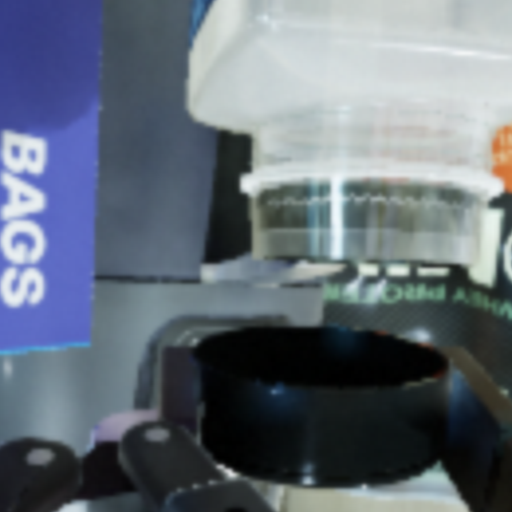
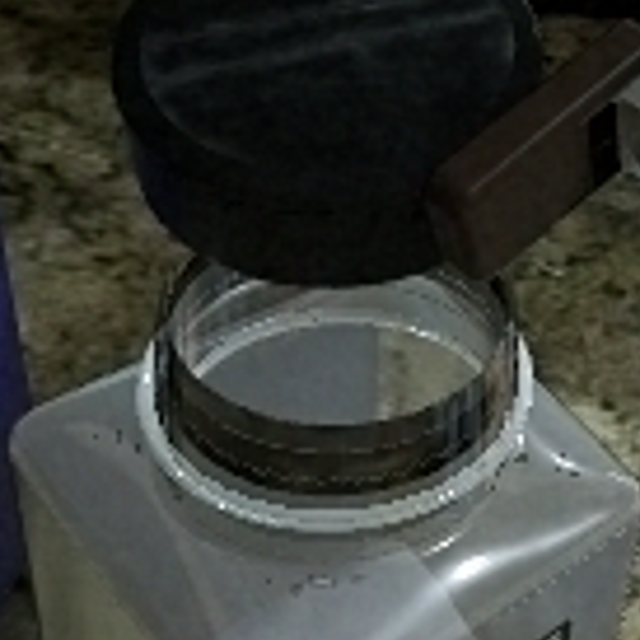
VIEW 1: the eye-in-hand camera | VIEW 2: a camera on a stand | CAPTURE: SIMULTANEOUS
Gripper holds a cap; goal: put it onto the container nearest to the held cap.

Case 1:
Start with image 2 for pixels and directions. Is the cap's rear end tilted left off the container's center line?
Yes
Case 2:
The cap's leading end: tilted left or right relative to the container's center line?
Right
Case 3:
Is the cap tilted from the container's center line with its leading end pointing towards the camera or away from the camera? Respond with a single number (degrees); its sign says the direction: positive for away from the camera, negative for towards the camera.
8
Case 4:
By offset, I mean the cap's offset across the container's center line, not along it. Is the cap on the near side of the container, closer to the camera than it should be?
No
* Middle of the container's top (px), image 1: (361, 262)
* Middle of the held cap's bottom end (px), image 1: (317, 352)
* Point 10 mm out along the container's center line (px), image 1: (359, 307)
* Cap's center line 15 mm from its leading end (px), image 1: (313, 419)
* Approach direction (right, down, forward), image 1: [0.04, -0.99, -0.10]
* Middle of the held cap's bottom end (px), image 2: (348, 141)
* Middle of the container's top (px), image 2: (344, 305)
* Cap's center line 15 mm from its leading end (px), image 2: (337, 67)
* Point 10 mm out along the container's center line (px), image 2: (345, 255)
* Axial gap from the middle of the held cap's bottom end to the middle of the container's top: 19.6 mm
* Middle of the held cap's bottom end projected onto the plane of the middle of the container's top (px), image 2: (346, 239)
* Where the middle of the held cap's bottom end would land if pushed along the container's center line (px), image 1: (323, 259)
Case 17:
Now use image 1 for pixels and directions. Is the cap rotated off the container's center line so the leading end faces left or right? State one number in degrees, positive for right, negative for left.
0
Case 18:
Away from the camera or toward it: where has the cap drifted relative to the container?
Toward it
